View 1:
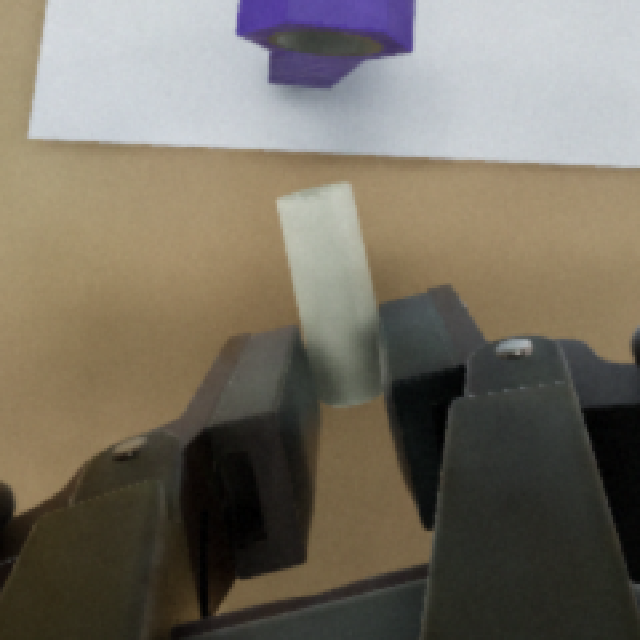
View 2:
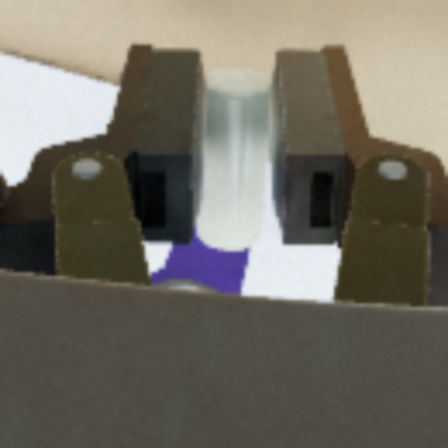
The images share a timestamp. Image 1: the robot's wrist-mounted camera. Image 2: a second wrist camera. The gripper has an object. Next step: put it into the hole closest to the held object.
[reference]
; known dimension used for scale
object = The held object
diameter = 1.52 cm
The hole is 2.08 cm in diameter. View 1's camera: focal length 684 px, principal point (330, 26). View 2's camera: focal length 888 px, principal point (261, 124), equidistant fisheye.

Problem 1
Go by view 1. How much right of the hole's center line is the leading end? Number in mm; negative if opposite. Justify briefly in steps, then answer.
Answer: Leading end at (313, 191), hole at (325, 44)
Gap along the axis ≈ 30.8 mm
Pushed straight in, it lands at (325, 42)
Its miss has a component of 0.5 px left
Scale that way ≈ 4.69 px/mm
Offset = 0.5 / 4.69 = 0.1 mm
Answer: -0.1
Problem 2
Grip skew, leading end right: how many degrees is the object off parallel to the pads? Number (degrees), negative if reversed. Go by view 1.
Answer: 1
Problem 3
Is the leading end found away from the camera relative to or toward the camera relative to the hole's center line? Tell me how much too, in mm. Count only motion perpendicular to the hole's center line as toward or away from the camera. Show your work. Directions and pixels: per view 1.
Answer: View 1: leading end at (313, 191), hole at (325, 44)
View 2: leading end at (229, 233), hole at (191, 313)
Let g be the gap along the axis, d the offset away from view 1's camera, and s the offset to the right in view 1
s ≈ -0.1 mm
In view 1 it looks 29.7 mm out along the axis: 0.98 g + 0.21 d = 29.7
In view 2 it looks 21.0 mm out along the axis: 0.73 g + 0.68 d - 0.12 s = 21.0
Solving: g = 30.8 mm, d = -2.2 mm
Answer: toward, 2.2 mm
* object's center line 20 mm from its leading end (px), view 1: (334, 292)
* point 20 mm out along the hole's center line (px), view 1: (318, 138)
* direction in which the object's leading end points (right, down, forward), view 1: [-0.21, -0.97, 0.12]
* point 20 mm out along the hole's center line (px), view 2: (215, 259)
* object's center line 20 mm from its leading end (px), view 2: (233, 157)
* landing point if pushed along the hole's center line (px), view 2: (191, 319)
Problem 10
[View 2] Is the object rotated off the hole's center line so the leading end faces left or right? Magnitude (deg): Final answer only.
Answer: right, 18°
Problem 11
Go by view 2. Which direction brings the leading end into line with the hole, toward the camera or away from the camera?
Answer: away
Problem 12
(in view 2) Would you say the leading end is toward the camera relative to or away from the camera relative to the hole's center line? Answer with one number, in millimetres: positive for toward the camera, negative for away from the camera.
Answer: 2.1
